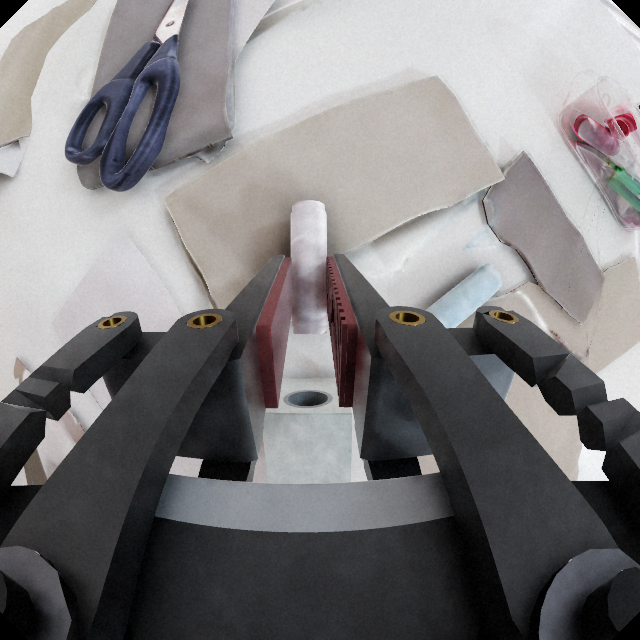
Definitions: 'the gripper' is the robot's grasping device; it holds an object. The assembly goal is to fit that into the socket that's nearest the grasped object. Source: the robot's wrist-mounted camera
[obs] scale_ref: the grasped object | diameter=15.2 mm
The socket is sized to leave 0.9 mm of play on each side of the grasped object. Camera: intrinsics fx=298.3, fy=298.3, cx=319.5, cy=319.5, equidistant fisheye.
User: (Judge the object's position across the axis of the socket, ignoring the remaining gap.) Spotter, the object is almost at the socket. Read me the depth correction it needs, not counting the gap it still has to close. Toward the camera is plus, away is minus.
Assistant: +5.3 mm
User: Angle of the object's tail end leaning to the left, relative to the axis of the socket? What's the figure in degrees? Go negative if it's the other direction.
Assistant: -1
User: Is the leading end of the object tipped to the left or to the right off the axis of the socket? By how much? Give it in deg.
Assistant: 1° left
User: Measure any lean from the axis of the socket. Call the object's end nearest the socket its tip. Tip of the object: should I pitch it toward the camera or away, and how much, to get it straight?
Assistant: Away, 5°
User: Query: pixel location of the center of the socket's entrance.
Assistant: (307, 398)
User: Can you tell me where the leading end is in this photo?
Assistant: (309, 333)
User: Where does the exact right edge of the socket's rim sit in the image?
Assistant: (328, 397)
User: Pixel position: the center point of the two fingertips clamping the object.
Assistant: (309, 282)
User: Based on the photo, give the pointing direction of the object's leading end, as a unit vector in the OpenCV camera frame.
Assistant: [0.01, 1.00, 0.03]
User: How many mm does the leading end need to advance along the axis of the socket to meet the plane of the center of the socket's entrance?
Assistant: 26.7 mm
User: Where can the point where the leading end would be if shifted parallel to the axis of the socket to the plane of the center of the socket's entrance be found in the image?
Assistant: (311, 393)
